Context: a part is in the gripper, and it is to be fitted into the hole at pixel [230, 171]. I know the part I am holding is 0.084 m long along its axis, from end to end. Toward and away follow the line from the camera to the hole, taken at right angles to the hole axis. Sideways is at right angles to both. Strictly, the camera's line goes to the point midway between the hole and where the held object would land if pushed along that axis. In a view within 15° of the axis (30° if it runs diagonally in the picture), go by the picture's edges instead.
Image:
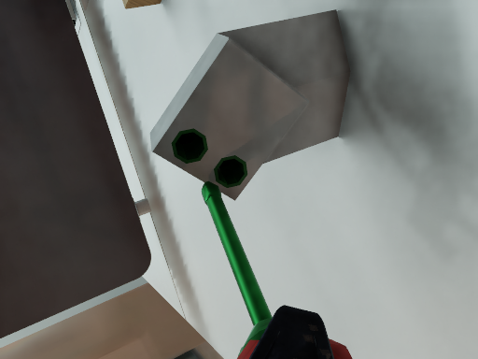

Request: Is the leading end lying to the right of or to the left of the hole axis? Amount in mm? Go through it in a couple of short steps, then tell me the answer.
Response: Leading end at (207, 183), hole at (230, 171)
Gap along the axis ≈ 1.9 mm
Pushed straight in, it lands at (206, 181)
Its miss has a component of 26.4 px to the left
Scale that way ≈ 2.82 px/mm
Offset = 26.4 / 2.82 = 9.4 mm
=> left, 9.4 mm

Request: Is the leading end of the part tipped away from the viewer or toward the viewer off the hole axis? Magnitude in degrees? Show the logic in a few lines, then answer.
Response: If it were straight, the part would be seen about 25° from end-on
It's seen about 46° from end-on
Its rear end leans 46 - 25 = 21° away from the viewer, so its leading end points toward the viewer
=> toward, 21°

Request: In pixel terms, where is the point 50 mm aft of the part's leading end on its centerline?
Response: (257, 308)

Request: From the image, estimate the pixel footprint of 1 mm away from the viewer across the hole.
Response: 2.6
